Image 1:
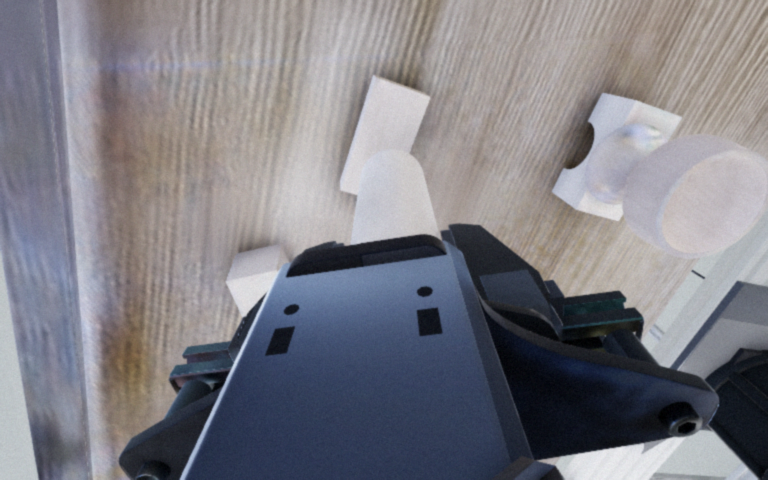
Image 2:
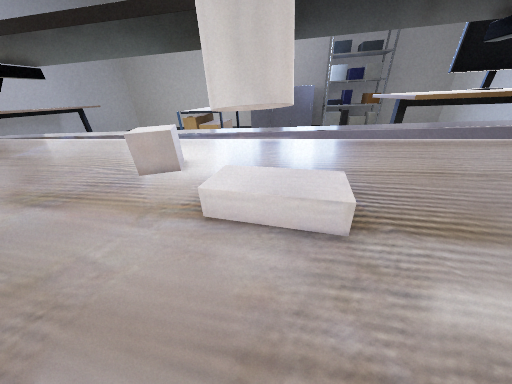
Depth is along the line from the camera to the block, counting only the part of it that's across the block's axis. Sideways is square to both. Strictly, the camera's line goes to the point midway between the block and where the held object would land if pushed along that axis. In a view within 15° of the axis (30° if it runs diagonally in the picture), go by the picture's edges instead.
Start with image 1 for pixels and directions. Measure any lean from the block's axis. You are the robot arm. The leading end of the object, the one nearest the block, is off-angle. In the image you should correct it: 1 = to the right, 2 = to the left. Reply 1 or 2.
2

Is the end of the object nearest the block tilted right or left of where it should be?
right

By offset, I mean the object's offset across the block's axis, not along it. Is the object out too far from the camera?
Yes
